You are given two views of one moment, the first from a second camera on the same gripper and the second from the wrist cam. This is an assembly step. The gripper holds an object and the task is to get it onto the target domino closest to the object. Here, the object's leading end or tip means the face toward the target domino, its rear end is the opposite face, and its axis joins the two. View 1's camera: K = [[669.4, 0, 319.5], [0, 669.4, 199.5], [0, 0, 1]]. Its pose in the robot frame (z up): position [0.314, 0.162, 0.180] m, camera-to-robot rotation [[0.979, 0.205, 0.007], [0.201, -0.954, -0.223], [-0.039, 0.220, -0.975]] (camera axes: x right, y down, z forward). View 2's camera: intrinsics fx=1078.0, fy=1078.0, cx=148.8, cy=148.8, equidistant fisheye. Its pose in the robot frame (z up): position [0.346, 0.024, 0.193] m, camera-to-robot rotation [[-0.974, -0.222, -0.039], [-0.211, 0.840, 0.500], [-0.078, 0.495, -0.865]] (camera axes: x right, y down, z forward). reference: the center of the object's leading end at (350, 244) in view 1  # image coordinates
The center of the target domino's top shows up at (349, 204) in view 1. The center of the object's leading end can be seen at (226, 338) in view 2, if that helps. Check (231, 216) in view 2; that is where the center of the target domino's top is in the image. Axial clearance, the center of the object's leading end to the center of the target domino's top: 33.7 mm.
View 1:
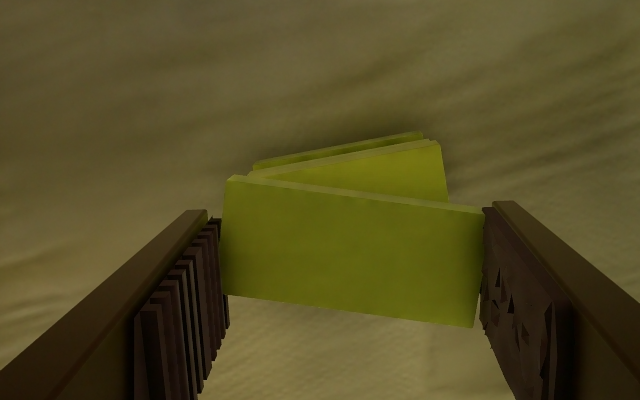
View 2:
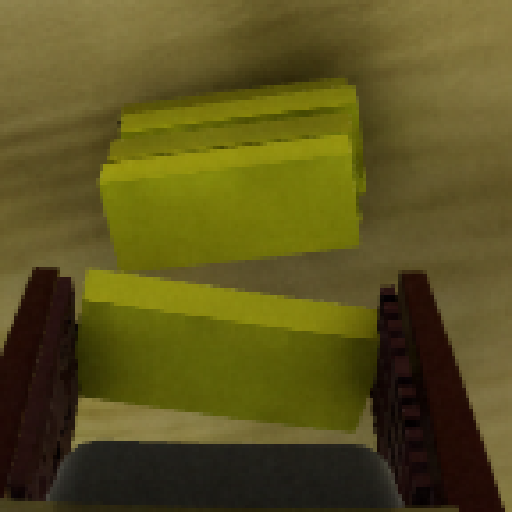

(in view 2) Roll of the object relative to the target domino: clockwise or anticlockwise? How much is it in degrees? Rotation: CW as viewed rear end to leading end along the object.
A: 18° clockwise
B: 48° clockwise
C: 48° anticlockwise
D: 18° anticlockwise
A

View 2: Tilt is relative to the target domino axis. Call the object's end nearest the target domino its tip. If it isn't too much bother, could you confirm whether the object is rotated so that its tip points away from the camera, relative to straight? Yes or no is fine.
No

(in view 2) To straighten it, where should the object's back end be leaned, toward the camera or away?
It should be leaned toward the camera.

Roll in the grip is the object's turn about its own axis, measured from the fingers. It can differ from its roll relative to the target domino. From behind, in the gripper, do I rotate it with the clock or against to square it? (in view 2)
against

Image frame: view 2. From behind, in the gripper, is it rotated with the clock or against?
with

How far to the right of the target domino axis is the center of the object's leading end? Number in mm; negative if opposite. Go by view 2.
-0.2

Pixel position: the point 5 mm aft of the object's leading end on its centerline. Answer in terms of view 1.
(350, 252)

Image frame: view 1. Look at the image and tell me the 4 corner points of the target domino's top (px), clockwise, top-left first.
(243, 179), (440, 142), (454, 229), (262, 264)

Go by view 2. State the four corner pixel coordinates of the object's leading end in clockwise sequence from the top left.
(87, 266), (384, 309), (352, 401), (75, 363)

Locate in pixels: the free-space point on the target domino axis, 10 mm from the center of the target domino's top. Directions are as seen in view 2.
(230, 248)

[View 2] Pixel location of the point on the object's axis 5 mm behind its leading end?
(226, 360)

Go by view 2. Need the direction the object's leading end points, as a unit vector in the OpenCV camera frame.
[0.07, -0.53, 0.85]

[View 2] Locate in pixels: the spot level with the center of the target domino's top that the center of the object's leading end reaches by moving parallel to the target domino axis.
(230, 218)

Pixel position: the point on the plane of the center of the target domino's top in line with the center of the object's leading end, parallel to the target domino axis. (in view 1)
(350, 203)

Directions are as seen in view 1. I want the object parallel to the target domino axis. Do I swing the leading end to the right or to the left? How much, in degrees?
1° left
